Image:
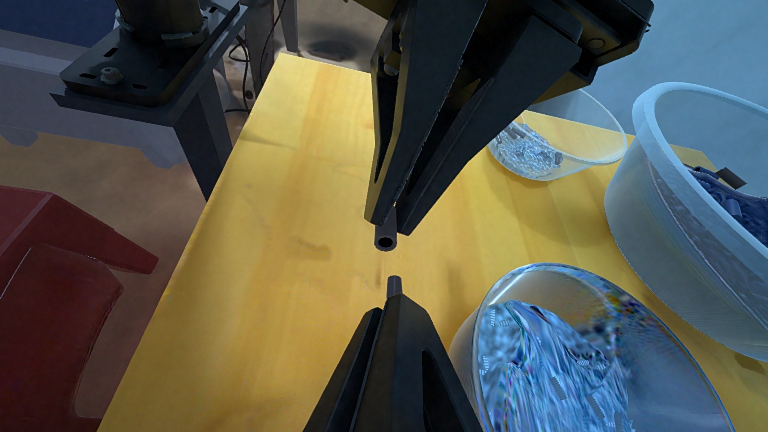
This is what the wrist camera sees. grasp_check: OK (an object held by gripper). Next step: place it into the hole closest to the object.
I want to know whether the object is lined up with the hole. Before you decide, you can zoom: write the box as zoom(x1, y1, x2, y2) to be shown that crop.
zoom(340, 200, 440, 300)
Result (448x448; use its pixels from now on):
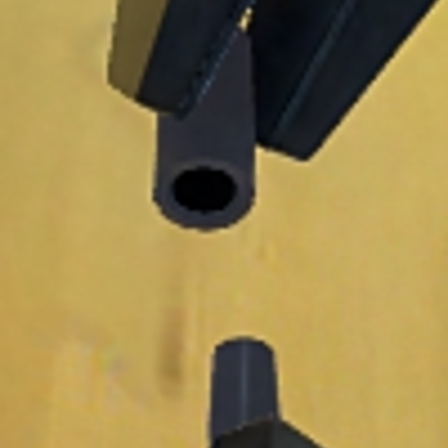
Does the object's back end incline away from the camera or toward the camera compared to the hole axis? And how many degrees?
Away, 4.9°
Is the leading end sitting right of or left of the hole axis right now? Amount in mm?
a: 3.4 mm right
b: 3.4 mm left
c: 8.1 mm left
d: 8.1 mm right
a
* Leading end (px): (243, 354)
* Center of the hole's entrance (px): (204, 195)
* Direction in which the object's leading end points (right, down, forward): [0.01, -0.70, 0.72]
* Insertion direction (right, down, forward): [0.04, -0.63, 0.77]
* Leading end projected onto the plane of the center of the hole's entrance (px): (245, 195)
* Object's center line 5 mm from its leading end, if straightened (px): (242, 412)
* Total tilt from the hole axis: 5.1°
